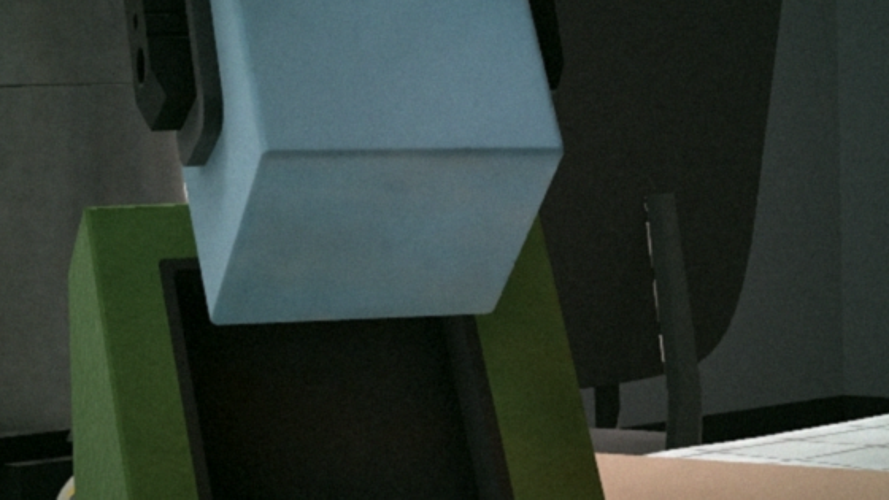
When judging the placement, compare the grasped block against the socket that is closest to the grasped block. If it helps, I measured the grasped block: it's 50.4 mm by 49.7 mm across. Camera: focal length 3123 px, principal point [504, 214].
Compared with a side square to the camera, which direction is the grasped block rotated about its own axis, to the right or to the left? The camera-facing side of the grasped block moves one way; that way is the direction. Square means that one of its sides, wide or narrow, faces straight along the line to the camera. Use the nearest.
right
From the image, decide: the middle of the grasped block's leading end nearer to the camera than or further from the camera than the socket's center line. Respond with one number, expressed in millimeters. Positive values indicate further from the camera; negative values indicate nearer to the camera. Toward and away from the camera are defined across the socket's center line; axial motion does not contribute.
18.5
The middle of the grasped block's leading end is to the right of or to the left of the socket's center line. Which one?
left
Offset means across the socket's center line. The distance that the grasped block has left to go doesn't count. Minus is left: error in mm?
-13.3 mm
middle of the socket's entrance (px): [336, 389]
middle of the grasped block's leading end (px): [327, 197]
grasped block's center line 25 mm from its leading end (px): [357, 113]
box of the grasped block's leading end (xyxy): [163, 73, 494, 330]
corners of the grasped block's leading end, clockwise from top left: [163, 80], [438, 73], [494, 316], [207, 330]
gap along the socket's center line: 27.8 mm
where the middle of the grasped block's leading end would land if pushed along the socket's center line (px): [297, 280]
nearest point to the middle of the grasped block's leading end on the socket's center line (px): [368, 309]
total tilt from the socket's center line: 1°
